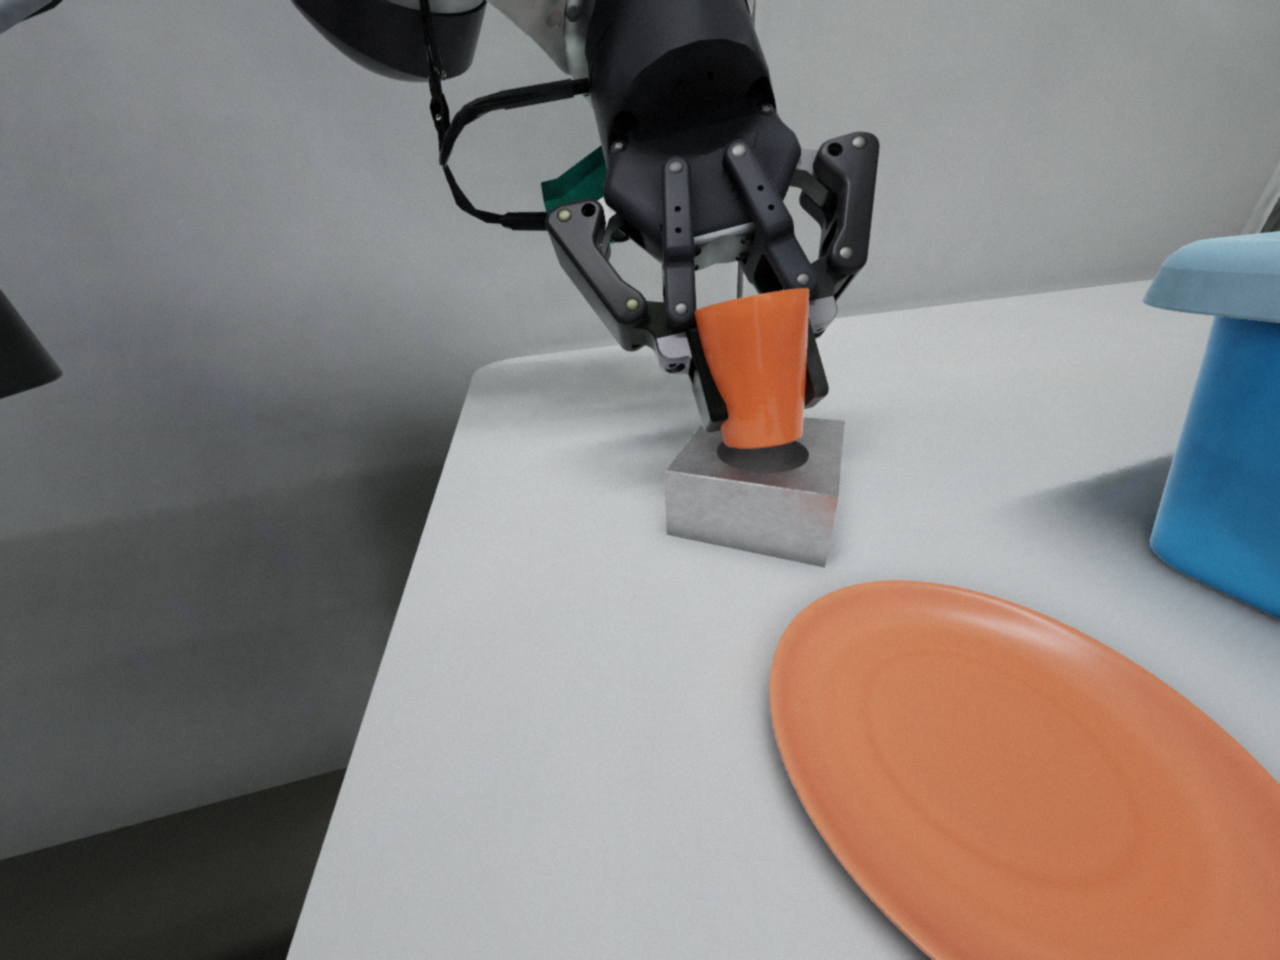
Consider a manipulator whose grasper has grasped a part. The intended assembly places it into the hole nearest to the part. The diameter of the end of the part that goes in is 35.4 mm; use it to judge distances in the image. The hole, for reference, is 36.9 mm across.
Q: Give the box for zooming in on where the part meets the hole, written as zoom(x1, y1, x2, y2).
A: zoom(610, 260, 930, 580)
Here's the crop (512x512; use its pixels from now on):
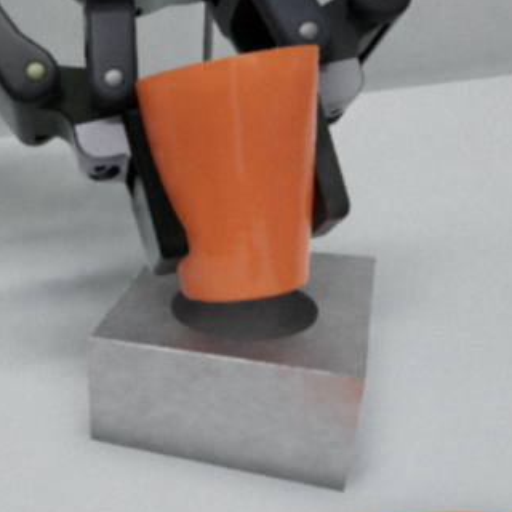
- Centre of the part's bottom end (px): (243, 287)
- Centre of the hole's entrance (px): (242, 306)
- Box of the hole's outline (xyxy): [170, 277, 318, 341]
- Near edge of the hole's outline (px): (240, 340)
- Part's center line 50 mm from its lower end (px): (224, 77)
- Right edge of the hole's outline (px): (318, 310)
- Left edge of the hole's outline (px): (171, 302)
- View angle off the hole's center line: 64°
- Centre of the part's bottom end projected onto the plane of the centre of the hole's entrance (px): (242, 311)
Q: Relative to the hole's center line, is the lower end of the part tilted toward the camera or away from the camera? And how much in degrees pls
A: Toward, 12°
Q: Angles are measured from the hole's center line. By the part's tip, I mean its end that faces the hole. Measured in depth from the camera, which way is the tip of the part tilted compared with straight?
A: Toward the camera
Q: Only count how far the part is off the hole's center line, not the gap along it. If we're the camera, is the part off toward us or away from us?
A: toward us
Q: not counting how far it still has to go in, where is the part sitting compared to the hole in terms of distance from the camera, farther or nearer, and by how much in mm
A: nearer, 2.9 mm
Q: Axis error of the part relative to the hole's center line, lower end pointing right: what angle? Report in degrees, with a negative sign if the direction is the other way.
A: 9
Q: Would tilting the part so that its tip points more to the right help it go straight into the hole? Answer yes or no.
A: no
